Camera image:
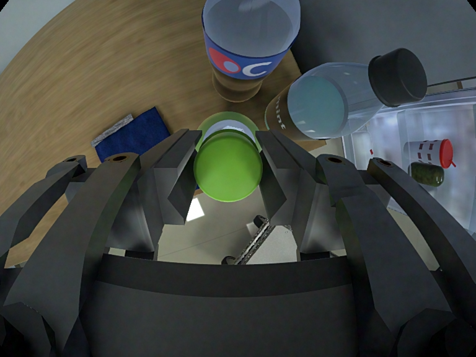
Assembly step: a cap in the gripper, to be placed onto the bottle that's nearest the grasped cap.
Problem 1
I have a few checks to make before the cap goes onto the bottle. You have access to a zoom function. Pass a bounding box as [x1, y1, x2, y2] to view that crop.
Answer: [160, 90, 280, 210]
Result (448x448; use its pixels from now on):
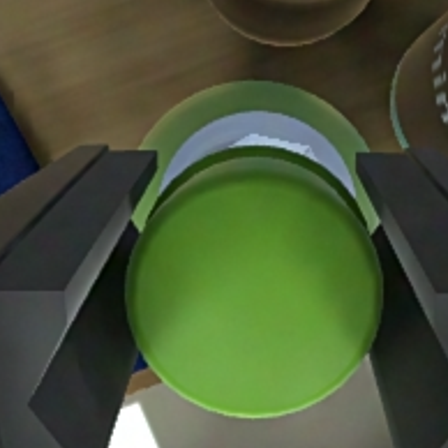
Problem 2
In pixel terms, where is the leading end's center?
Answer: [256, 260]
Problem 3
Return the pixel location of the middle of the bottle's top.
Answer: [264, 209]
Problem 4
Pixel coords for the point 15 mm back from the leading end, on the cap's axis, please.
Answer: [254, 285]
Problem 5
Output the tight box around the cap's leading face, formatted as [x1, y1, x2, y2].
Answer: [141, 145, 370, 369]
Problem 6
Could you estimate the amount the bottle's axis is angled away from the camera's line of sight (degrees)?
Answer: 2
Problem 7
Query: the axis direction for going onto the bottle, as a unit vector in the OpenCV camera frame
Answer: [-0.08, -0.16, 0.98]
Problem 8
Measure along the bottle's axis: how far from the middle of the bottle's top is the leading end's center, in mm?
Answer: Can't tell exactly from nearly end-on: about 14 to 28 mm. A side view would help.
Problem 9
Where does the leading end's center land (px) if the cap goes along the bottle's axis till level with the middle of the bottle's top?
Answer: [251, 251]
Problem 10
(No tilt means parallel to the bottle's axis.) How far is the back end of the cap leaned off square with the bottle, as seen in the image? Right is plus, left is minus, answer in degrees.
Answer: -2°
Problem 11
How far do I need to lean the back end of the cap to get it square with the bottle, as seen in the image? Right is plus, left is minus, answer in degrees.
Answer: 2°
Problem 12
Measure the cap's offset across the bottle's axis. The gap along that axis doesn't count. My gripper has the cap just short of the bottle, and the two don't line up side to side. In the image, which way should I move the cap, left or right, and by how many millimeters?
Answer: Right, 2 mm
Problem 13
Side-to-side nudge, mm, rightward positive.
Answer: 2 mm
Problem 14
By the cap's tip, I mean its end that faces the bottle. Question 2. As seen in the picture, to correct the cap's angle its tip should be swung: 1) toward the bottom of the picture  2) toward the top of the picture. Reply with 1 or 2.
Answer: 1
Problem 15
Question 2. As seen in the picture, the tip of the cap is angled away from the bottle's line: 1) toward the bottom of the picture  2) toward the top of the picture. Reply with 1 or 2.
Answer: 2
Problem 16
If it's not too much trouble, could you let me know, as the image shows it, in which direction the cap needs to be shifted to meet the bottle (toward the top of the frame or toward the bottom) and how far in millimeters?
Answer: Toward the top of the frame, 7 mm
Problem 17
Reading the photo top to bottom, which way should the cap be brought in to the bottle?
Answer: Toward the top
